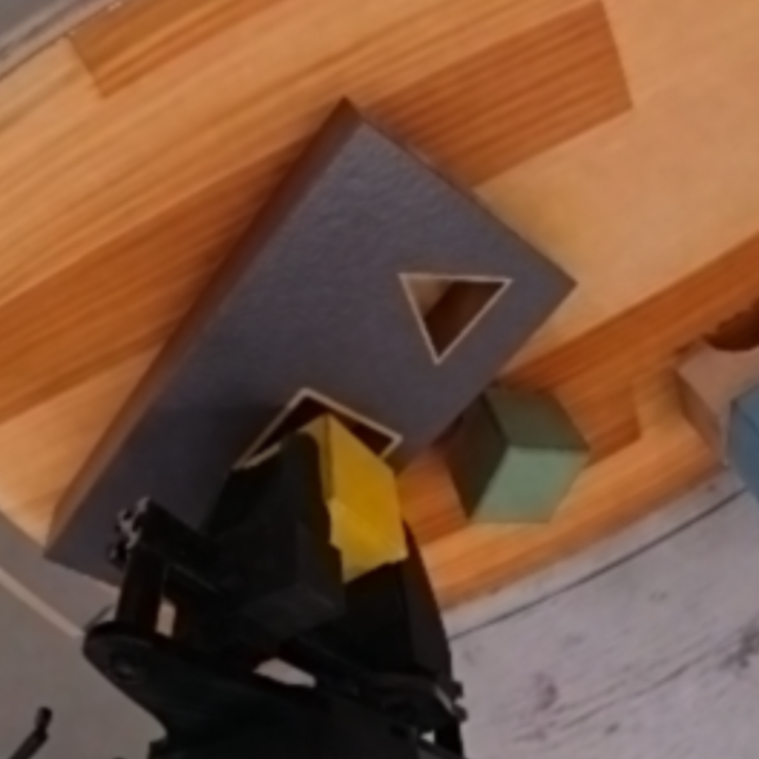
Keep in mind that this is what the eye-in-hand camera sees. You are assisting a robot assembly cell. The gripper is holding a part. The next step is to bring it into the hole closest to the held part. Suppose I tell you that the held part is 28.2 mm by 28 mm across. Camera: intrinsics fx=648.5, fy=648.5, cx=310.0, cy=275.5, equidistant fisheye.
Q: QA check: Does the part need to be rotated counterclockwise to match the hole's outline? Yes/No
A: Yes
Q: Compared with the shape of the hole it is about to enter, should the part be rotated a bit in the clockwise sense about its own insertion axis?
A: No
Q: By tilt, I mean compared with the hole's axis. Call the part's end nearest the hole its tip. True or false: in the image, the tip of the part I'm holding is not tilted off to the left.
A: True
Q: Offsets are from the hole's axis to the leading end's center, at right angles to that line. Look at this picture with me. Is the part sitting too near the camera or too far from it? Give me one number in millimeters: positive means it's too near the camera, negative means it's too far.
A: -3.1 mm
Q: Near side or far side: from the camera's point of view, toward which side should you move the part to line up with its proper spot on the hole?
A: Near side
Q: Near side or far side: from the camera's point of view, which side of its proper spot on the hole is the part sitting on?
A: Far side
